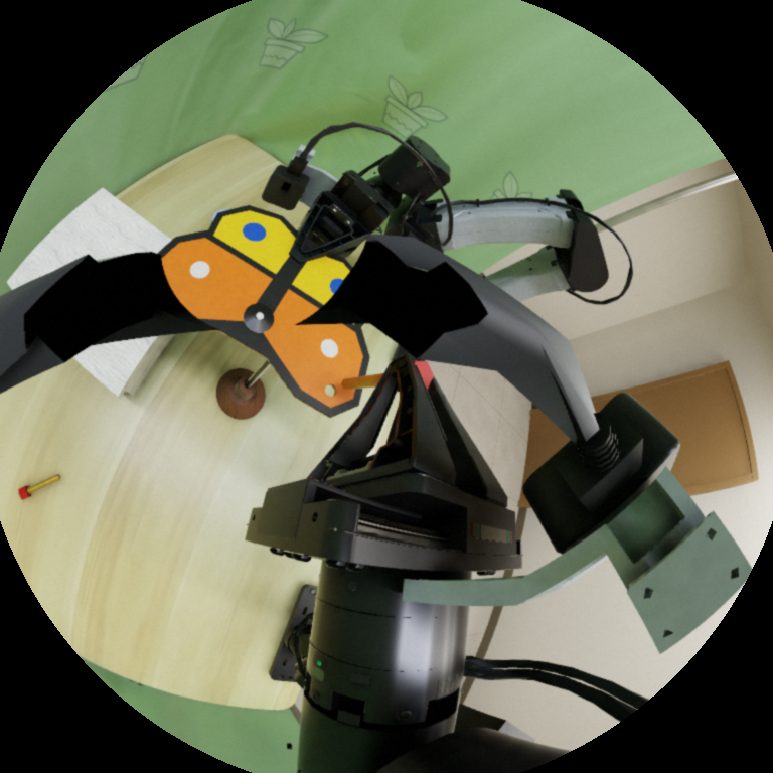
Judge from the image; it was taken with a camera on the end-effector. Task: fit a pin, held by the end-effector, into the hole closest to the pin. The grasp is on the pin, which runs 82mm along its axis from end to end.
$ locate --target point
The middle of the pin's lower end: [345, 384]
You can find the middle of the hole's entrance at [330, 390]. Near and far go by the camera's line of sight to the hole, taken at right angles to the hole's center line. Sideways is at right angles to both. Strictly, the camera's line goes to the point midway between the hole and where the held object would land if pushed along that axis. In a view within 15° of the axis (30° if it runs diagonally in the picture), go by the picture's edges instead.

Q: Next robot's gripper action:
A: Swing the pin's back end 8.3 degrees toward the top of the picture and 5.4 degrees further from the camera, pivoting on its leading end. Move the pin 4.3 mm nearer to the camera. Then push it straight in.

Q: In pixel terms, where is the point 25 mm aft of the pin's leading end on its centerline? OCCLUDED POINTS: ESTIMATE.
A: [363, 382]

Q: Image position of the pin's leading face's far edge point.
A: [349, 382]

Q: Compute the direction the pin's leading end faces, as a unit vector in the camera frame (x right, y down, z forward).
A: [-0.60, 0.05, 0.80]

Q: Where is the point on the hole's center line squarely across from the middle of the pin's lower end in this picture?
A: [340, 385]

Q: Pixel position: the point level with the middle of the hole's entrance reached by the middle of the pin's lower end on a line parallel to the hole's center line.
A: [335, 388]

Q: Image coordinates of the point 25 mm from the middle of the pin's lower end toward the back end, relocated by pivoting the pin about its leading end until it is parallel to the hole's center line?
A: [363, 375]
